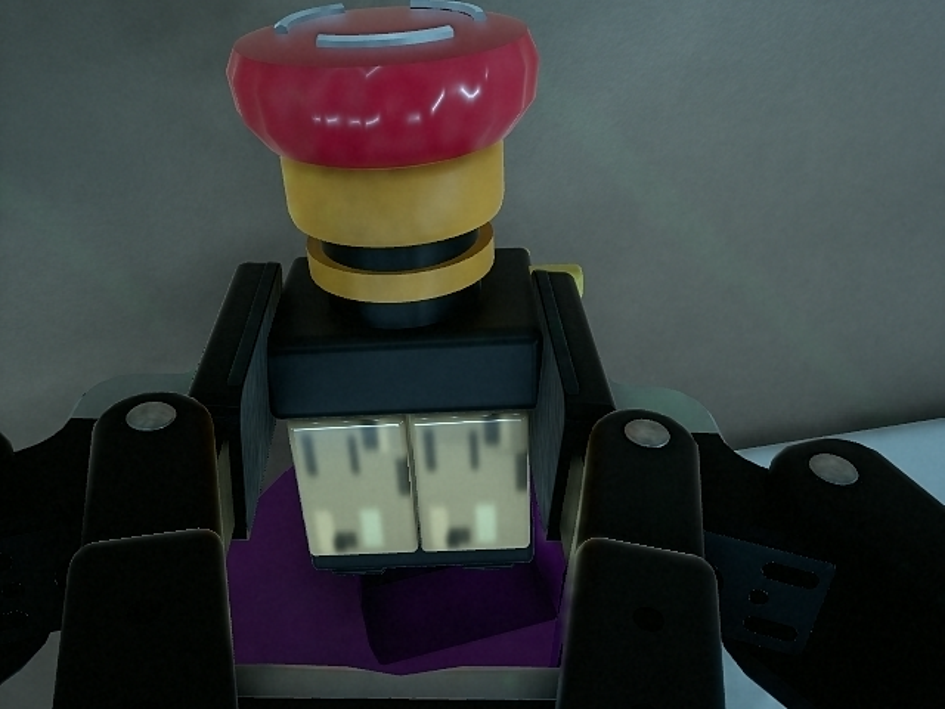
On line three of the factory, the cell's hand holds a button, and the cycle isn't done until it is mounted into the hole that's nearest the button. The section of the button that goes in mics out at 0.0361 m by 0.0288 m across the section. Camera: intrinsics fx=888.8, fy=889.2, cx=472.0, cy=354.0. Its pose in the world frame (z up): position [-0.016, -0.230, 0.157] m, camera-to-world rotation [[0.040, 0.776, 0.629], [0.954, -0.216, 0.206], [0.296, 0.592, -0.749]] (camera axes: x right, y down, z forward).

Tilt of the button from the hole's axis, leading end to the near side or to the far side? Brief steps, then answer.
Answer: Leading end at (426, 527)
50 mm back along its center line: (402, 263)
If it were straight, that would be at (399, 290)
The difference has a component of 29.3 px to the far side
At about 3.93 px/mm, that's 29.3 / 3.93 = 7.5 mm
Its back end leans asin(7.5 / 50) = 9° that way, so its leading end points to the near side
=> Near side
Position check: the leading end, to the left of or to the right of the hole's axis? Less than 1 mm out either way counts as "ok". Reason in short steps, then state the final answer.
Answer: Leading end at (426, 527), hole at (459, 570)
Gap along the axis ≈ 12.9 mm
Pushed straight in, it lands at (431, 573)
Its miss has a component of 28.0 px left
Scale that way ≈ 5.48 px/mm
Offset = 28.0 / 5.48 = 5.1 mm
=> Left
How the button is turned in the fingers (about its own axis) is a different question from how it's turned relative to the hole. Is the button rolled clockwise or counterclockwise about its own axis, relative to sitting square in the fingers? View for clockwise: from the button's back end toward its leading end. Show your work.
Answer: Across its leading end, its midline runs from (324, 530) to (528, 523)
Square in the fingers, that would run from (324, 534) to (527, 520)
So it's rolled about 3° clockwise
=> Clockwise
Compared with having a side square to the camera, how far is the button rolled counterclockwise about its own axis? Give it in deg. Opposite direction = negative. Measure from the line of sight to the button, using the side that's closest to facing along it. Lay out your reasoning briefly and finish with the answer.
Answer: Across its leading end, its midline runs from (324, 530) to (528, 523)
Square to the camera, that would run from (323, 537) to (527, 516)
So it's rolled about 5° clockwise
=> -5
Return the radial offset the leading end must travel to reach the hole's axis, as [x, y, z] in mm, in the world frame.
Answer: [0.0, 5.0, 1.0]
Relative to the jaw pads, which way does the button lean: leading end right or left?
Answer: Right
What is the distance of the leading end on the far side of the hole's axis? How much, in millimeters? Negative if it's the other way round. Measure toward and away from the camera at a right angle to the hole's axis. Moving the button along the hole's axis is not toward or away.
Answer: 0.0
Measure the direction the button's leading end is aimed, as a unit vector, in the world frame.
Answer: [0.99, -0.04, 0.14]
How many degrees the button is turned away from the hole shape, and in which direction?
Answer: 15° clockwise
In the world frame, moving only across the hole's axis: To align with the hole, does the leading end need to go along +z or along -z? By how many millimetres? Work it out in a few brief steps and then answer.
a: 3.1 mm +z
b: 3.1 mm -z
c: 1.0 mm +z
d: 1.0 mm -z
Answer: Move right ≈ 5.1 mm, along [0.00, 0.98, 0.20]
Move to the far side ≈ 0.0 mm, along [0.00, 0.20, -0.98]
z: 5.1 × 0.2 + 0.0 × -0.98 = 1.0 mm
=> c
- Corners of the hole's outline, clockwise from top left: (345, 532), (529, 488), (584, 611), (374, 667)
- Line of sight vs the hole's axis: 37°
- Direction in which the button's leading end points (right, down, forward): [0.04, 0.86, 0.51]
